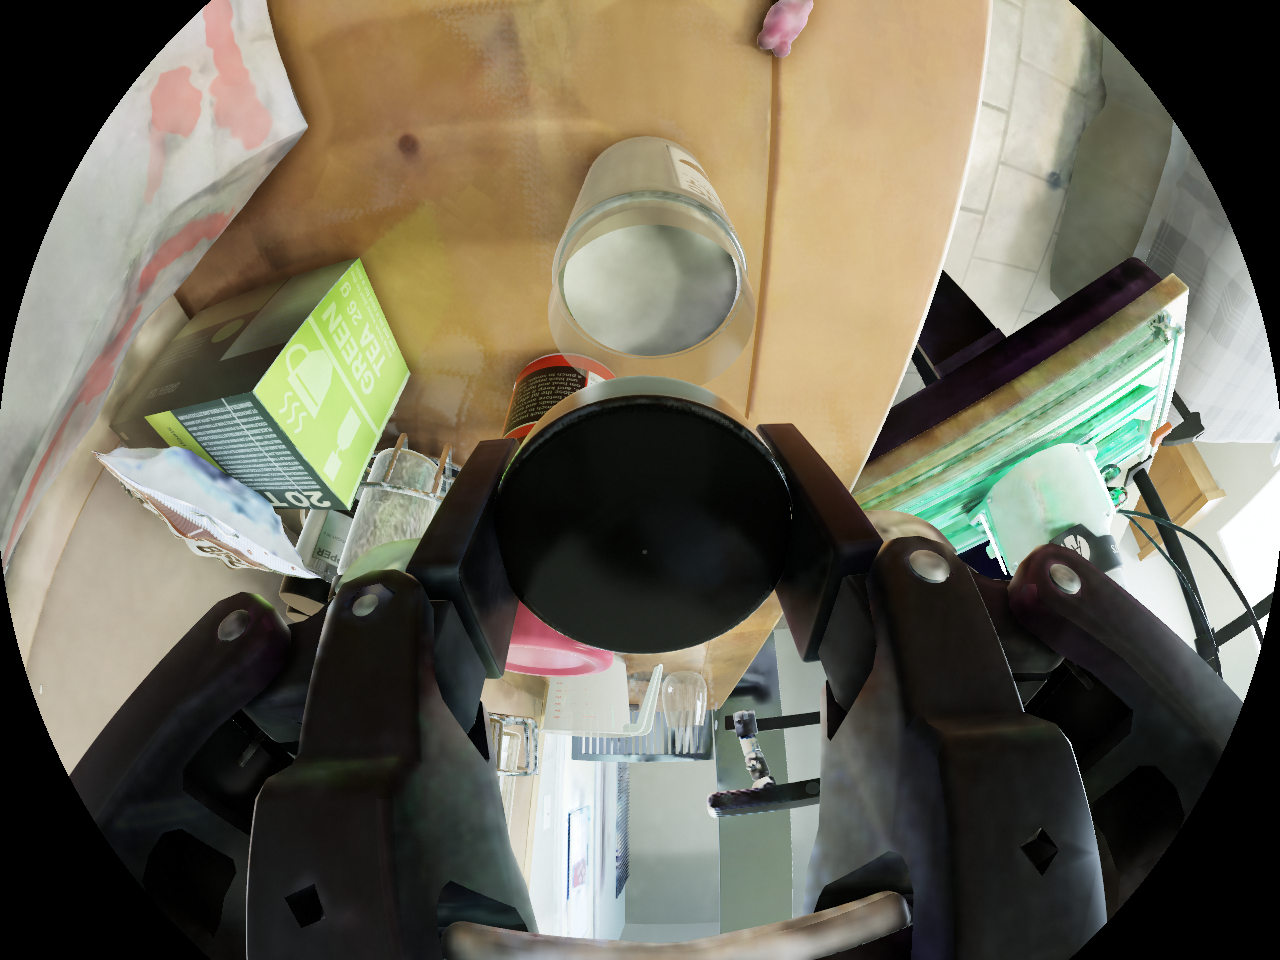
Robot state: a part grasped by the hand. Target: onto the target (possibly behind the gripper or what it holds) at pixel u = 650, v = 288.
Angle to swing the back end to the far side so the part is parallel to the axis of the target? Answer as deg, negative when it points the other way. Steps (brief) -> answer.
If it were straight, the part would be seen about 57° from end-on
It's seen about 29° from end-on
Its back end leans 57 - 29 = 28° to the near side, so its leading end points to the far side
Answer: 28
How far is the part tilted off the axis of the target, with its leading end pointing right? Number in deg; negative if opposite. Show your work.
Leading end at x=643, y=508
10 mm back along its center line: x=644, y=542
If it were straight, that would be at x=643, y=563
The difference has a component of 1.4 px right
At about 6.64 px/mm, that's 1.4 / 6.64 = 0.2 mm
Its back end leans asin(0.2 / 10) = 1° that way, so its leading end points left
Answer: -1
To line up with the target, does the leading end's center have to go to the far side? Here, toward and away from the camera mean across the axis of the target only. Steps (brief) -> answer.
Leading end at x=643, y=508, target at x=650, y=288
Gap along the axis ≈ 45.8 mm
Pushed straight on, it lands at x=642, y=343
Its miss has a component of 54.6 px to the far side
Scale that way ≈ 3.68 px/mm
Offset = 54.6 / 3.68 = 14.8 mm
Answer: No
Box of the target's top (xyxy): [563, 208, 737, 355]
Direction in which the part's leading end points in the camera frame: [-0.01, -0.43, 0.90]
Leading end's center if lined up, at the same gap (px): x=656, y=451
